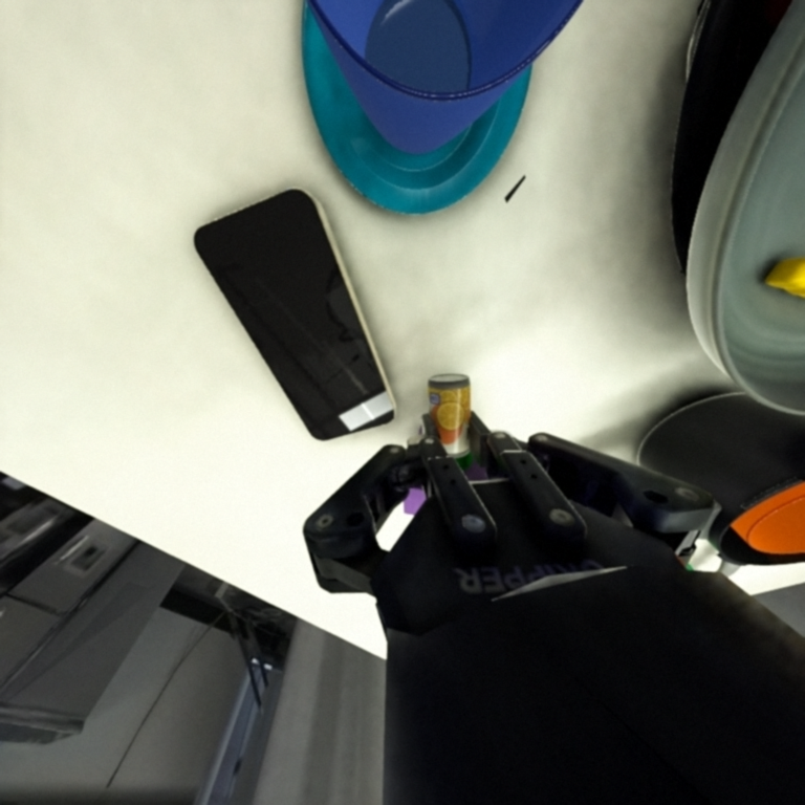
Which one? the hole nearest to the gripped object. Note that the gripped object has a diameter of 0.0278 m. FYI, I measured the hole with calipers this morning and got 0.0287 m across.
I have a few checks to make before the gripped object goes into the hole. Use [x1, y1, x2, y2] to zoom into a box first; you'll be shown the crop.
[360, 350, 510, 500]
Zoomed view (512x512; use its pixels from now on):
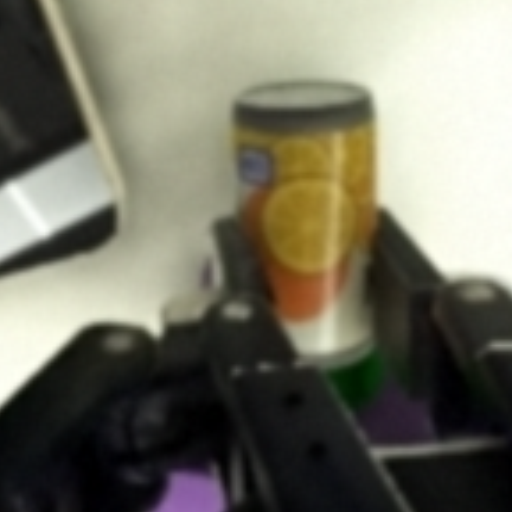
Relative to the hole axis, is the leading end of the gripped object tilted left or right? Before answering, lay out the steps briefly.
Leading end at [307, 337]
50 mm back along its center line: [302, 98]
If it were straight, that would be at [321, 116]
The difference has a component of 21.3 px left
At about 5.57 px/mm, that's 21.3 / 5.57 = 3.8 mm
Its rear end leans asin(3.8 / 50) = 4° that way, so its leading end points right
Answer: right
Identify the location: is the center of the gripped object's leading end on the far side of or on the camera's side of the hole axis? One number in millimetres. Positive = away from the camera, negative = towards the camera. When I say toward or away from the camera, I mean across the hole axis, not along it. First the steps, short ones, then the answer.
Leading end at [307, 337], hole at [304, 361]
Gap along the axis ≈ 6.6 mm
Pushed straight in, it lands at [305, 362]
Its miss has a component of 0.4 px towards the camera
Scale that way ≈ 3.24 px/mm
Offset = 0.4 / 3.24 = 0.1 mm
Answer: -0.1
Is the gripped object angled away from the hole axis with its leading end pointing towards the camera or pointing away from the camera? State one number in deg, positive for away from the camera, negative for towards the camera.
-12
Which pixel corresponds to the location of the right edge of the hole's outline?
[375, 369]
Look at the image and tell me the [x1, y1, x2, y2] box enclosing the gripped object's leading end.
[242, 309, 374, 371]
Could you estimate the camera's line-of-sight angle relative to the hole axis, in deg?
48
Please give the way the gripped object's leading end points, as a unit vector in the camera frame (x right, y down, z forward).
[0.07, 0.96, 0.28]
